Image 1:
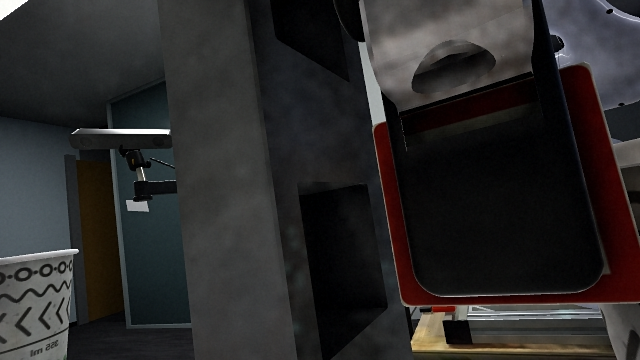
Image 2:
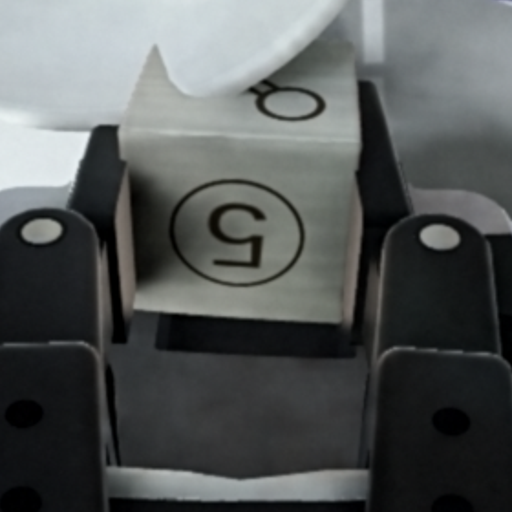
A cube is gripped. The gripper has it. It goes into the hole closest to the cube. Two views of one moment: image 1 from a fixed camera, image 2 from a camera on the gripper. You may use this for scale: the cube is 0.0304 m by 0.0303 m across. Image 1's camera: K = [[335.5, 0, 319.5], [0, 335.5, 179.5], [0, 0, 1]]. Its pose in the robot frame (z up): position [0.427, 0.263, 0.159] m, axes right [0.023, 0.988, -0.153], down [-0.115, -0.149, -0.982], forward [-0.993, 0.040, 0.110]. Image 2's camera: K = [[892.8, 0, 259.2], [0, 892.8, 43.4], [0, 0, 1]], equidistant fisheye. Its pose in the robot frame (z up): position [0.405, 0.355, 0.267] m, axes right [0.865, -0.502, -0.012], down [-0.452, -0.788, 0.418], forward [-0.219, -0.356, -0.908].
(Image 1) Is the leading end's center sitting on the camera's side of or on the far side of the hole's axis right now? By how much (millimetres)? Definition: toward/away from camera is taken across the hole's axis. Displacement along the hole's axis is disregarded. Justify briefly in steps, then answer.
Image 1: leading end at (410, 211), hole at (349, 254)
Image 2: leading end at (243, 253), hole at (257, 290)
Let g be the gap along the axis, d the offset away from image 1's camera, and s the offset downward in image 1
s ≈ -7.5 mm
In image 1 it looks 13.0 mm out along the axis: 0.89 g + 0.46 d + 0.03 s = 13.0
In image 2 it looks -2.4 mm across the axis (right is positive): -1.0 d + 0.05 s = -2.4
Solving: g = 13.8 mm, d = 2.0 mm
So: 2.0 mm to the far side
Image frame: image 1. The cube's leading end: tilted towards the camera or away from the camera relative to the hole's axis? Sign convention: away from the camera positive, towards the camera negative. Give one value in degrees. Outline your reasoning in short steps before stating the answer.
Leading end at (410, 211)
30 mm back along its center line: (594, 182)
If it were straight, that would be at (596, 184)
The difference has a component of 0.7 px away from the camera
At about 1.17 px/mm, that's 0.7 / 1.17 = 0.6 mm
Its back end leans asin(0.6 / 30) = 1° that way, so its leading end points towards the camera
So: -1
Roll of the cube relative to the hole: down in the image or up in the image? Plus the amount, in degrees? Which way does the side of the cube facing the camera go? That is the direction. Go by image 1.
3° up
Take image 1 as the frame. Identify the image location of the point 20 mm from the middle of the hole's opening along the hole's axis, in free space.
(446, 246)
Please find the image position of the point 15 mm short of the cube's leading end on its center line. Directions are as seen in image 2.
(245, 173)
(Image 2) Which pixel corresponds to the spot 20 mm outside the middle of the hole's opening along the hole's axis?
(263, 194)
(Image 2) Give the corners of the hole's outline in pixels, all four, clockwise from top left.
(172, 230), (344, 238), (356, 359), (153, 350)
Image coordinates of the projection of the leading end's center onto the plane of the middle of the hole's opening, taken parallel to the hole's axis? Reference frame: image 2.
(240, 318)
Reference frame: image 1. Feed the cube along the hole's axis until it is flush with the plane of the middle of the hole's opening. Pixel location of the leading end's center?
(349, 219)
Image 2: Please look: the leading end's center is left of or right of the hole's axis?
Left
